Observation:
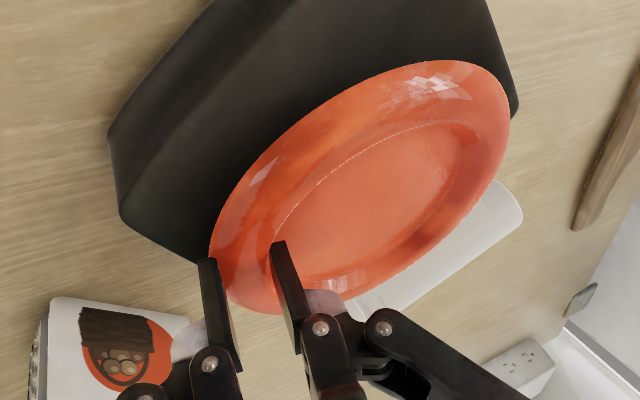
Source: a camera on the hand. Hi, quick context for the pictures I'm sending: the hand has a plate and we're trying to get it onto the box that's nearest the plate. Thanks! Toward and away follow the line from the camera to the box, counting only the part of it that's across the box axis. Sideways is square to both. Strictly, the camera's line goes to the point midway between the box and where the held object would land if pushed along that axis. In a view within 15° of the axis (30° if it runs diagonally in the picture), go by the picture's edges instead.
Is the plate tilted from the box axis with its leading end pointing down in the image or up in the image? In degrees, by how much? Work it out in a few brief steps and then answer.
Leading end at (367, 208)
10 mm back along its center line: (379, 224)
If it were straight, that would be at (379, 220)
The difference has a component of 2.9 px down in the image
At about 2.28 px/mm, that's 2.9 / 2.28 = 1.3 mm
Its rear end leans asin(1.3 / 10) = 7° that way, so its leading end points up in the image
So: 7° up
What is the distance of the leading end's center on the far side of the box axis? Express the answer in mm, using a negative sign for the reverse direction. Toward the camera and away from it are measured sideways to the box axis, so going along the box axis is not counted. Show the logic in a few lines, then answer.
Leading end at (367, 208), box at (357, 154)
Gap along the axis ≈ 17.4 mm
Pushed straight on, it lands at (348, 188)
Its miss has a component of 17.3 px farther from the camera
Scale that way ≈ 1.5 px/mm
Offset = 17.3 / 1.5 = 11.5 mm
So: 11.5
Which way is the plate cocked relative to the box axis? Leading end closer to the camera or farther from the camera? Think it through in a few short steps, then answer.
Leading end at (367, 208)
10 mm back along its center line: (379, 224)
If it were straight, that would be at (379, 220)
The difference has a component of 2.6 px farther from the camera
At about 1.41 px/mm, that's 2.6 / 1.41 = 1.8 mm
Its rear end leans asin(1.8 / 10) = 10° that way, so its leading end points closer to the camera
So: closer
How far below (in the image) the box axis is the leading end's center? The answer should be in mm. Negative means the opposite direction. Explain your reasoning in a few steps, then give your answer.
Leading end at (367, 208), box at (357, 154)
Gap along the axis ≈ 17.4 mm
Pushed straight on, it lands at (348, 188)
Its miss has a component of 30.5 px down in the image
Scale that way ≈ 2.12 px/mm
Offset = 30.5 / 2.12 = 14.4 mm
So: 14.4
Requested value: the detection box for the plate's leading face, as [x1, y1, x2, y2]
[208, 59, 503, 305]
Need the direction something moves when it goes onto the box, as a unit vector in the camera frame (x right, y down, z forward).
[-0.45, -0.54, 0.71]
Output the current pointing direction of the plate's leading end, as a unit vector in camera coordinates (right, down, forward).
[-0.46, -0.70, 0.55]
